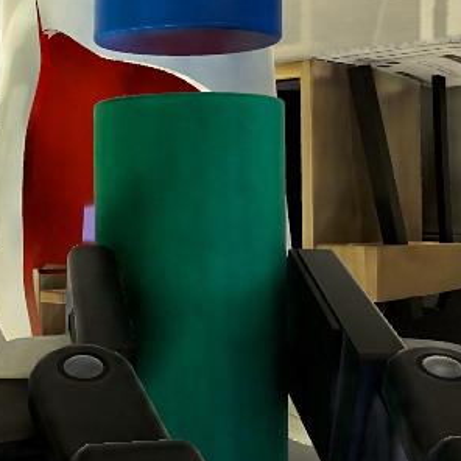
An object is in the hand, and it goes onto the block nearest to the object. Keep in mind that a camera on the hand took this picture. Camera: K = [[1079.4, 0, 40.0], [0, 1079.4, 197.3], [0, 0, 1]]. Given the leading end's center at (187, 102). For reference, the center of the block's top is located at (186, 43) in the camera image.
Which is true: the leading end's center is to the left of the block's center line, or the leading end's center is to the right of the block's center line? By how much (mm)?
0 mm
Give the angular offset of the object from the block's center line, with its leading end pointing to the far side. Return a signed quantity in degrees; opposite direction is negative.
0
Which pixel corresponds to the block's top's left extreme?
(92, 44)
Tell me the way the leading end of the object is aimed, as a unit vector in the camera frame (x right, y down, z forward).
[-0.01, -1.00, 0.02]
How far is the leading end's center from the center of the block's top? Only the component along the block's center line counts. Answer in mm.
10 mm
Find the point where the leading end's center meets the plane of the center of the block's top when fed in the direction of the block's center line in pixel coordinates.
(188, 41)
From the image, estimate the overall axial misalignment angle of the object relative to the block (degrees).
1°
